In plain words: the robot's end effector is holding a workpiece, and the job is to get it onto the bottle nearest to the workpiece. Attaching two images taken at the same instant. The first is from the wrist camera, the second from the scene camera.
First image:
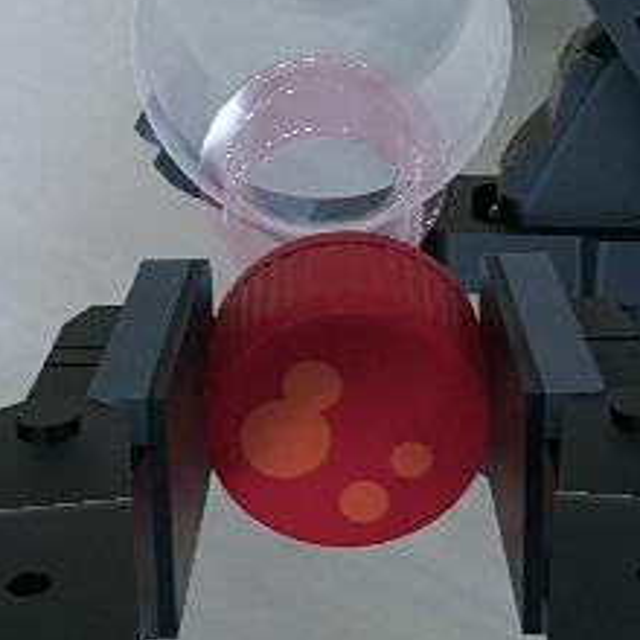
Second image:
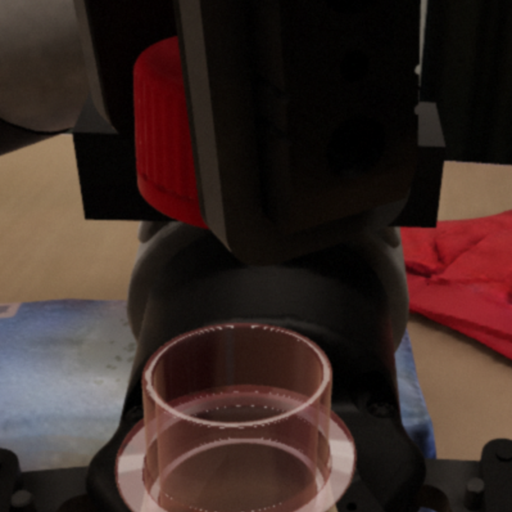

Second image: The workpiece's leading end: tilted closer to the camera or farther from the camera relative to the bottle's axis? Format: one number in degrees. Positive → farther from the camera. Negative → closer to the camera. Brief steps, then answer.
Leading end at (262, 182)
10 mm back along its center line: (262, 106)
If it were straight, that would be at (261, 105)
The difference has a component of 0.3 px closer to the camera
At about 2.74 px/mm, that's 0.3 / 2.74 = 0.1 mm
Its rear end leans asin(0.1 / 10) = 1° that way, so its leading end points farther from the camera
Final answer: 1
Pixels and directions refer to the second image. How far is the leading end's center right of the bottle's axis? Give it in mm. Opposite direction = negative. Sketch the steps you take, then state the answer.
Leading end at (262, 182), bottle at (239, 369)
Gap along the axis ≈ 25.9 mm
Pushed straight on, it lands at (263, 354)
Its miss has a component of 23.9 px right
Scale that way ≈ 7.53 px/mm
Offset = 23.9 / 7.53 = 3.2 mm
Final answer: 3.2
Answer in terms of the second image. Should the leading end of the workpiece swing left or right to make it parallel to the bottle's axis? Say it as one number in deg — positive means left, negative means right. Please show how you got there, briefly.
Leading end at (262, 182)
10 mm back along its center line: (262, 106)
If it were straight, that would be at (261, 105)
The difference has a component of 1.0 px right
At about 8.52 px/mm, that's 1.0 / 8.52 = 0.1 mm
Its rear end leans asin(0.1 / 10) = 1° that way, so its leading end points left
Final answer: -1
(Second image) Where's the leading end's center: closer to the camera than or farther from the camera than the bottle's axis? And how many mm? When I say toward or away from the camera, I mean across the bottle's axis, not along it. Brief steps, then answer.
The second image: leading end at (262, 182), bottle at (239, 369)
The first image: leading end at (345, 353), bottle at (323, 220)
Let g be the gap along the axis, d the offset away from the second image's camera, and s the offset to the right in the second image
s ≈ 3.2 mm
In the second image it looks 23.2 mm out along the axis: 0.82 g + 0.57 d - 0.01 s = 23.2
In the first image it looks 1.7 mm across the axis (right is positive): 0.9 d - 0.44 s = 1.7
Solving: g = 25.9 mm, d = 3.5 mm
Final answer: 3.5 mm farther
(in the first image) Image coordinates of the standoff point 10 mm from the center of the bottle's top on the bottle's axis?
(324, 255)
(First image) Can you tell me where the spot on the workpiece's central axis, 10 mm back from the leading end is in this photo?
(347, 401)
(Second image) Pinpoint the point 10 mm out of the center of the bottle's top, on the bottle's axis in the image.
(238, 305)
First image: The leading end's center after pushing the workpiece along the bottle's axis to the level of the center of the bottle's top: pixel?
(338, 251)
